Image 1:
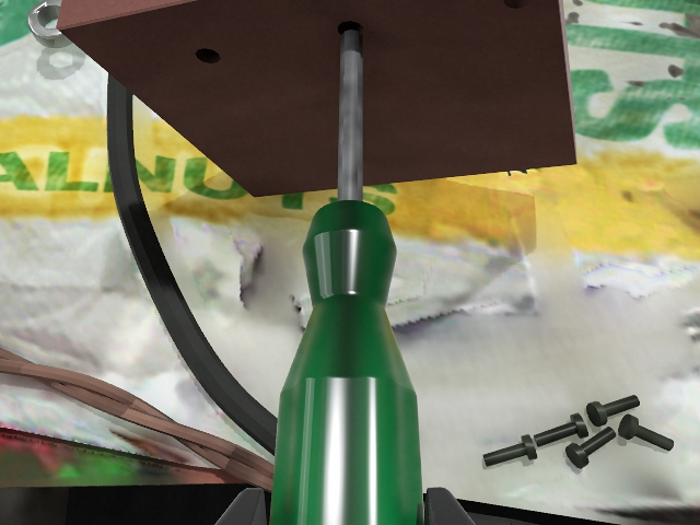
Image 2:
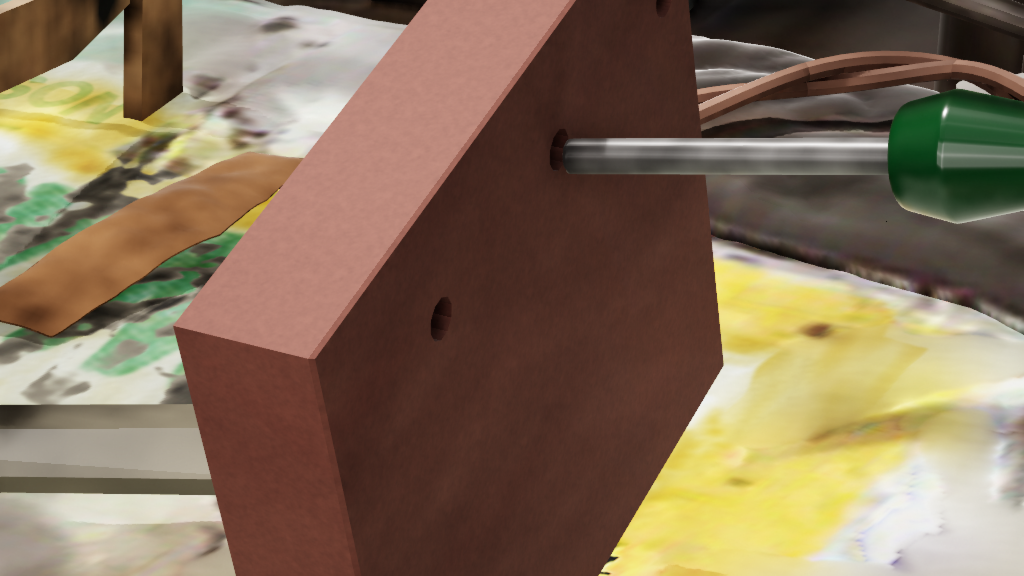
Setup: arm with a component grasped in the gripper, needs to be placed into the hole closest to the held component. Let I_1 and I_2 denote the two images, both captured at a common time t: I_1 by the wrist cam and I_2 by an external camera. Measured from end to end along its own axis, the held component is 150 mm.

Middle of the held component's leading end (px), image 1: [351, 36]
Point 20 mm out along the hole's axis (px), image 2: [689, 177]
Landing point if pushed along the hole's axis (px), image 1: [352, 32]
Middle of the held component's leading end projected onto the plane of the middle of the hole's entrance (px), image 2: [559, 154]

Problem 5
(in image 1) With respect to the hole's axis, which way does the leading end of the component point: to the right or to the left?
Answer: Left

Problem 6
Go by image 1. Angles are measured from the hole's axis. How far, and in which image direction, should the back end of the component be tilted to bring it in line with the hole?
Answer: 2° to the left
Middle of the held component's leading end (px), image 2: [567, 156]
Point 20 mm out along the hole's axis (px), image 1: [345, 106]
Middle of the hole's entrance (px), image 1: [350, 29]
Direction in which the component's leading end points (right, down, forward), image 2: [-0.91, -0.02, 0.42]
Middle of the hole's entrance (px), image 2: [558, 149]
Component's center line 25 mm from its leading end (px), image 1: [350, 122]

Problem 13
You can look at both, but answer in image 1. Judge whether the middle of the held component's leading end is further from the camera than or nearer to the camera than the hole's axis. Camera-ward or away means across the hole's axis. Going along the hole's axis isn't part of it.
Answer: Further

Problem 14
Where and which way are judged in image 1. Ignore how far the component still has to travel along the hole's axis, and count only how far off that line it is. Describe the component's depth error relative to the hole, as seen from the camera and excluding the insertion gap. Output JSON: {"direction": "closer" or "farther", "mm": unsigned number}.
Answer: {"direction": "farther", "mm": 0.8}
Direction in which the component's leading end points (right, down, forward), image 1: [0.01, -0.88, 0.48]
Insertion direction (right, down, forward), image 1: [0.05, -0.95, 0.31]
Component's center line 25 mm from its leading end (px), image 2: [734, 156]

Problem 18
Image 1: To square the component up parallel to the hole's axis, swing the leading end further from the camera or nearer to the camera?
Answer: Nearer

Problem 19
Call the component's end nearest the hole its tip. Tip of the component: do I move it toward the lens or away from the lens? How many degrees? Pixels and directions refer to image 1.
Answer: Toward the lens, 11°
